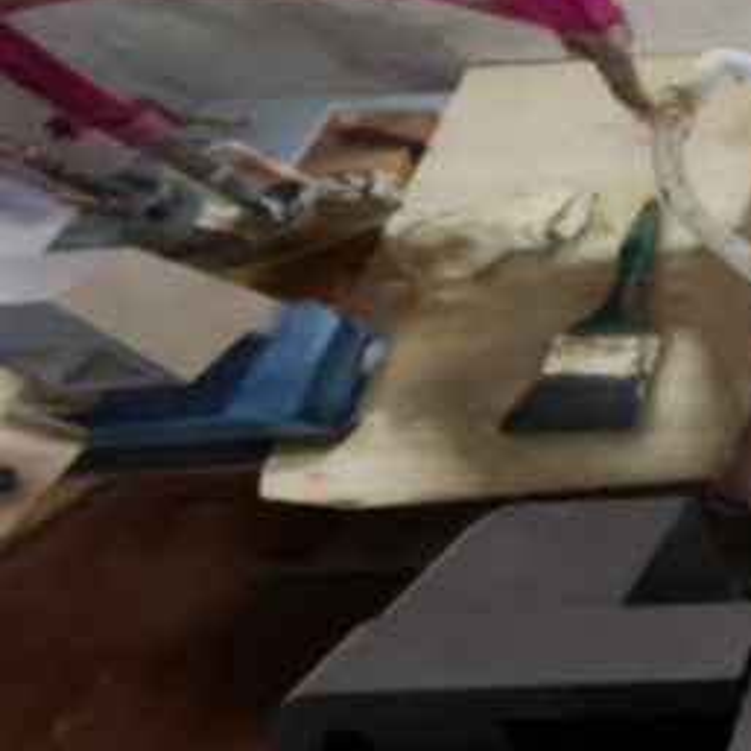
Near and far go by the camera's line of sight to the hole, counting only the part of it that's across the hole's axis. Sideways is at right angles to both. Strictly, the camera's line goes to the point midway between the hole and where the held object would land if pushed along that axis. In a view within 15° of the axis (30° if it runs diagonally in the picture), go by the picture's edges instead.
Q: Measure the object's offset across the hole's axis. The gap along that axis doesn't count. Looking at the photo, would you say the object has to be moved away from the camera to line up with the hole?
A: Yes
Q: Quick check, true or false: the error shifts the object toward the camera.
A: True
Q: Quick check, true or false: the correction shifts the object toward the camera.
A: False
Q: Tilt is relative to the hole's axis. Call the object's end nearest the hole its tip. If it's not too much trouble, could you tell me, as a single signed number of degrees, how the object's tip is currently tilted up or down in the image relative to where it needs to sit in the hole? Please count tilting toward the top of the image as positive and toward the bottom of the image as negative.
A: +7°
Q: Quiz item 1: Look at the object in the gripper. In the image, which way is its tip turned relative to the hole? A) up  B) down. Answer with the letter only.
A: A
